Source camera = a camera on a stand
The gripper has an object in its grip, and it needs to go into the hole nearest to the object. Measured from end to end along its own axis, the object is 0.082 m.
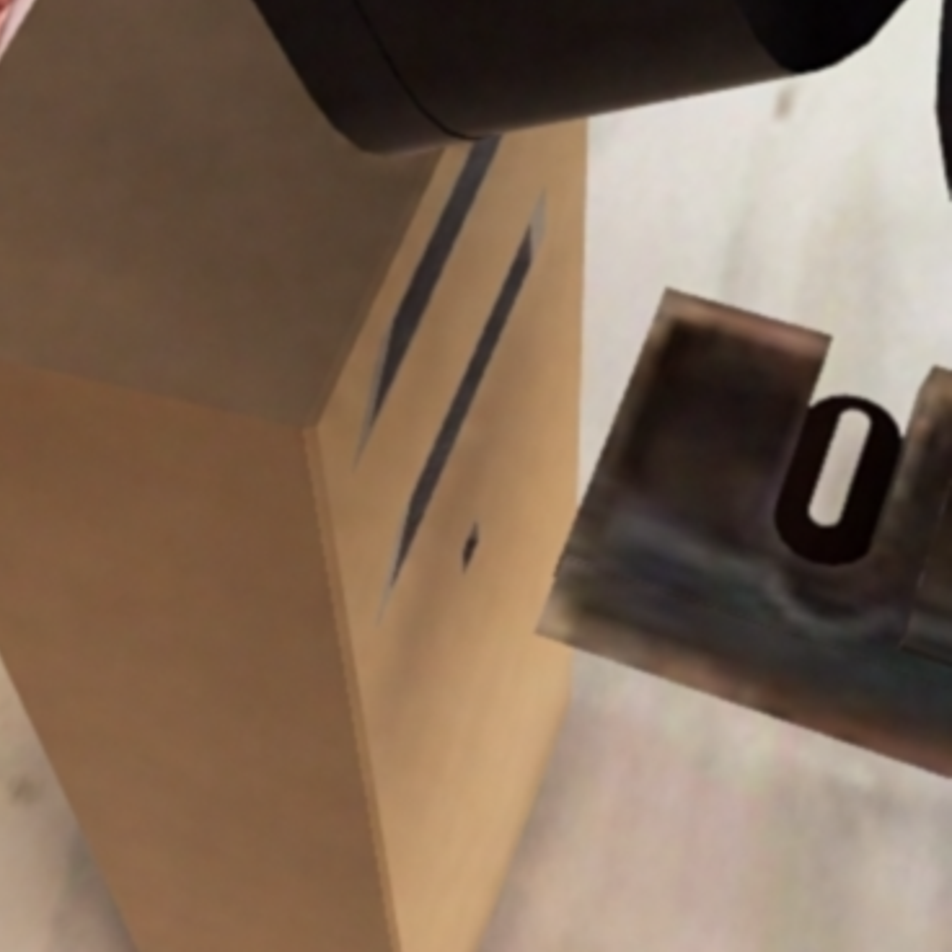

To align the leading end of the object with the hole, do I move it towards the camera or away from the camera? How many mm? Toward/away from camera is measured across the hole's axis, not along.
Towards, 2.6 mm
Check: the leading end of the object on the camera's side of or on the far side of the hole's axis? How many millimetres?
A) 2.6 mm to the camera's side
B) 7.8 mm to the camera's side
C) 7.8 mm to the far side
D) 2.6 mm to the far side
D
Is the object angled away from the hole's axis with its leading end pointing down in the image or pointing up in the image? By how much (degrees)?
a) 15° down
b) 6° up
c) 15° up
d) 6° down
b
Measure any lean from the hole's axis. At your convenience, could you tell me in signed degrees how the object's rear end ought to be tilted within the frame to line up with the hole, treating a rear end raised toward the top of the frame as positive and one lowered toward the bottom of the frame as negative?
+6°
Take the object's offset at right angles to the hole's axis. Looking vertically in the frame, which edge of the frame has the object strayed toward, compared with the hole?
The bottom edge
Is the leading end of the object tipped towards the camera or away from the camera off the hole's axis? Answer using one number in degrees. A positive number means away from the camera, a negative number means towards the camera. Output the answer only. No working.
-8
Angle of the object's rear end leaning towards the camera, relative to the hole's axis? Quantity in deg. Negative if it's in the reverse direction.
-8
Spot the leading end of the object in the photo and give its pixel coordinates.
[600, 454]
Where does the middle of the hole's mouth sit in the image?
[462, 401]
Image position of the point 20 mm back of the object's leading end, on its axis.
[922, 559]
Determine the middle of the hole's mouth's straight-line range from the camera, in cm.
13.0 cm
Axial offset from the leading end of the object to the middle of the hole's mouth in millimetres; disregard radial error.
8.8 mm
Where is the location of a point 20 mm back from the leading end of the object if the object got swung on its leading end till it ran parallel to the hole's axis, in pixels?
[937, 529]
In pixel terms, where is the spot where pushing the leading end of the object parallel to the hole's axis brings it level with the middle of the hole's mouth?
[465, 423]
